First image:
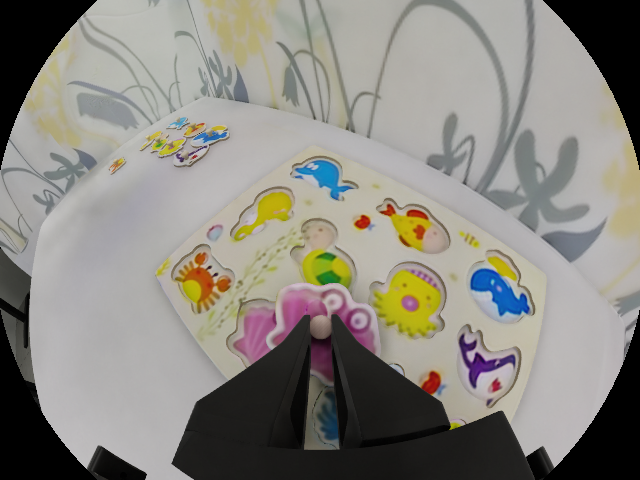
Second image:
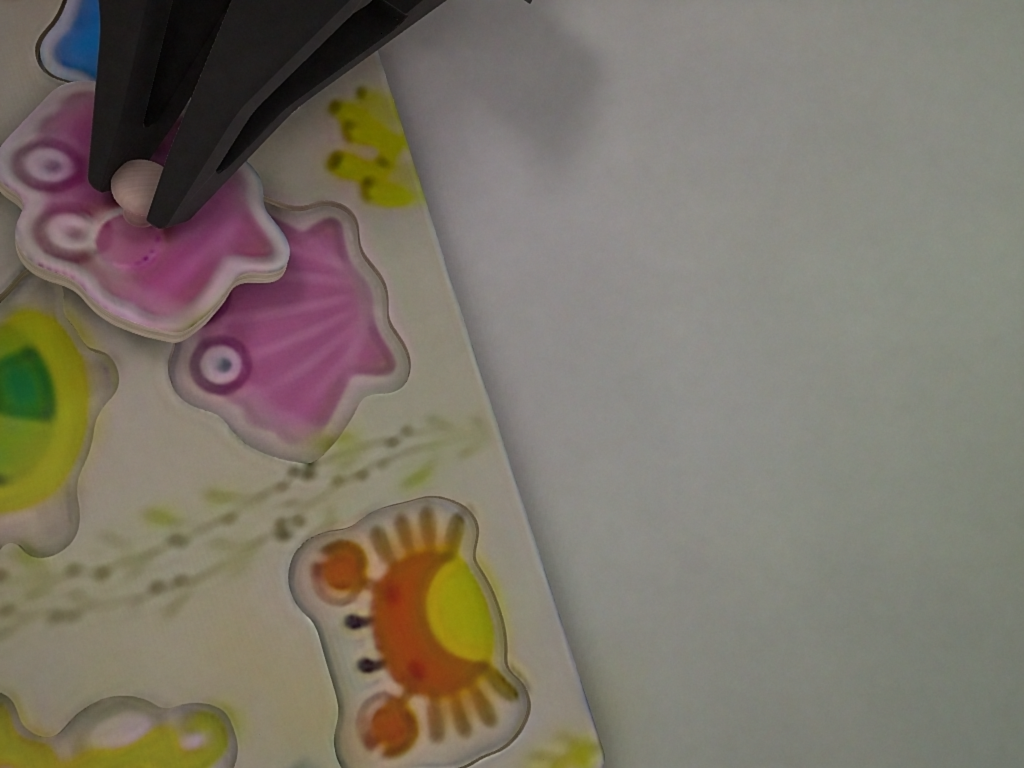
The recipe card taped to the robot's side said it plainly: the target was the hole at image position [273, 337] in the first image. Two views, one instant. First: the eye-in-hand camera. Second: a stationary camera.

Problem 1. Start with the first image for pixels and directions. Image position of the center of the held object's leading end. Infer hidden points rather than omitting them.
[324, 331]
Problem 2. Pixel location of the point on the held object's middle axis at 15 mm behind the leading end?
[325, 335]
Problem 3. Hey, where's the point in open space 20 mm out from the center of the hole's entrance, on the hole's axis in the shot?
[264, 331]
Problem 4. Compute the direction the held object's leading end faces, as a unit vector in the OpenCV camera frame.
[-0.01, 0.26, 0.96]
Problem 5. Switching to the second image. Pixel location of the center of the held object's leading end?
[141, 209]
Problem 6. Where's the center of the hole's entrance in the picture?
[276, 320]
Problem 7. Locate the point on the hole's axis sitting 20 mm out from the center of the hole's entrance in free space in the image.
[277, 294]
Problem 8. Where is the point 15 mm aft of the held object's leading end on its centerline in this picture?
[146, 161]
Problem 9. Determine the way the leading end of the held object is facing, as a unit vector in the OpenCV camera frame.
[-0.34, 0.50, 0.79]
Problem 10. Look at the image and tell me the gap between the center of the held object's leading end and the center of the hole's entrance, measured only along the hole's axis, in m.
0.0197 m
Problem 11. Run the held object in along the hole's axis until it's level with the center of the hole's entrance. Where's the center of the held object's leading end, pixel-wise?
[150, 241]
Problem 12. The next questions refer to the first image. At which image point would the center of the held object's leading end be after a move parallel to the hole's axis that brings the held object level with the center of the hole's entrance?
[325, 337]
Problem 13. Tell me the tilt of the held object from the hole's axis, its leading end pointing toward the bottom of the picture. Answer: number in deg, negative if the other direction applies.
-19.8
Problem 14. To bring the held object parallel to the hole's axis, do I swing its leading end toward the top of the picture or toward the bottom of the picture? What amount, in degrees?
down, 19.8 degrees
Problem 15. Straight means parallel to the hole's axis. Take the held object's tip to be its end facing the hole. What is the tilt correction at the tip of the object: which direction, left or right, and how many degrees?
Right, 2.6°
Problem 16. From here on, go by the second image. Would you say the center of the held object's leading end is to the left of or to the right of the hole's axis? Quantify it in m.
left, 0.0253 m
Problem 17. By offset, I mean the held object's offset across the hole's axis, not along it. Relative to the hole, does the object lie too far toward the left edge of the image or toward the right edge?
It lies too far toward the left edge.
